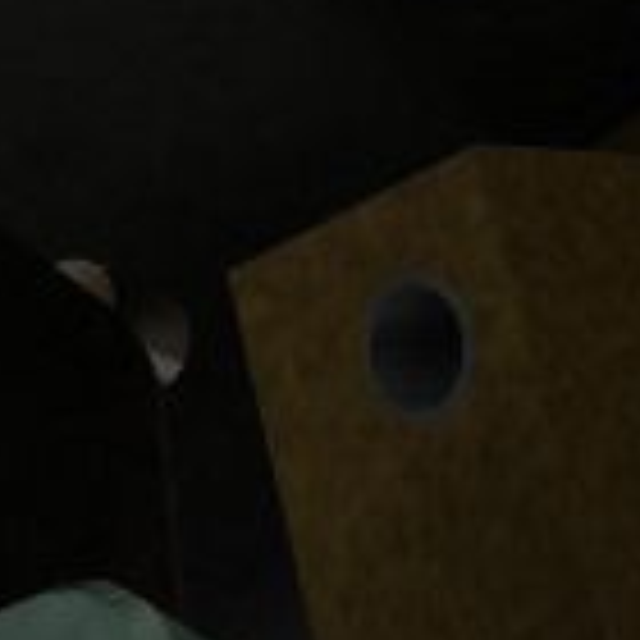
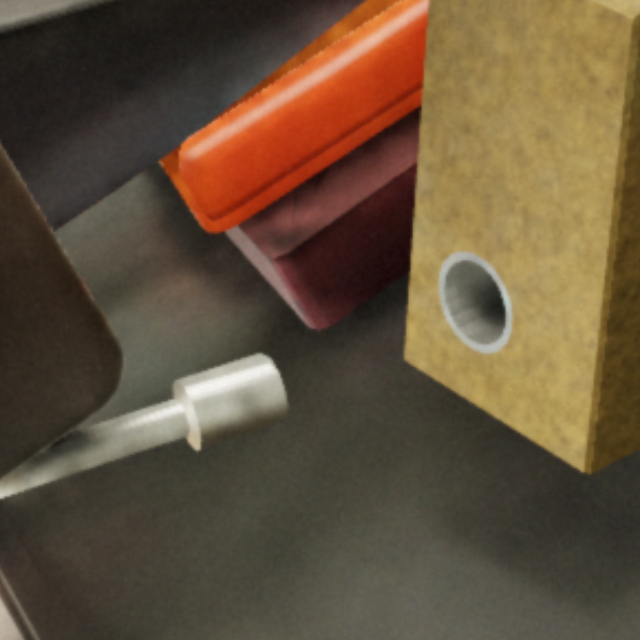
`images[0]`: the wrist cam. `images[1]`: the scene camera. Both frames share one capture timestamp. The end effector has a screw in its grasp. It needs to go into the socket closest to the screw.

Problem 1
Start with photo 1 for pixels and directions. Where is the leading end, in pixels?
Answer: [148, 345]
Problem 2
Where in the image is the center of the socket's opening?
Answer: [416, 347]
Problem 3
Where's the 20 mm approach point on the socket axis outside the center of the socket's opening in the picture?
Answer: [156, 350]
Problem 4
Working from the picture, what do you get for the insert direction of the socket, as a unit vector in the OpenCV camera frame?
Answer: [0.74, 0.10, 0.67]
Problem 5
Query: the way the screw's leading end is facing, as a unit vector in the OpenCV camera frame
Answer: [0.54, 0.34, 0.77]
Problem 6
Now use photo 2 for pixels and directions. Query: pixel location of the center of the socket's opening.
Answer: [474, 302]
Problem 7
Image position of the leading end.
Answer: [274, 386]
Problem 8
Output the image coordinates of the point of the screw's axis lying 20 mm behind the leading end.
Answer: [25, 468]
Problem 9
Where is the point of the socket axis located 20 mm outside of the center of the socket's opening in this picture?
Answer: [285, 383]
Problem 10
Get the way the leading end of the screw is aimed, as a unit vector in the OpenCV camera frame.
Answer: [0.90, -0.28, 0.32]
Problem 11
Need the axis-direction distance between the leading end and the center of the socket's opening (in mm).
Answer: 20.8 mm
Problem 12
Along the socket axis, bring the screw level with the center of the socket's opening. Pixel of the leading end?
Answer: [471, 302]
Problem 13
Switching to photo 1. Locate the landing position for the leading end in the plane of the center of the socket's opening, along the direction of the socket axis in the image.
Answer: [419, 342]
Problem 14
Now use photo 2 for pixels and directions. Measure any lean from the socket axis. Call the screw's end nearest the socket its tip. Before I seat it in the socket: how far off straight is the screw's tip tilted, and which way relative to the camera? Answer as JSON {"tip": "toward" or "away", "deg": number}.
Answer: {"tip": "toward", "deg": 18.3}
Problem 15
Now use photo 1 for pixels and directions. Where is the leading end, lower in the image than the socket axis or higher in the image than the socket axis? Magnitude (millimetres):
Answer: Higher, 0.3 mm
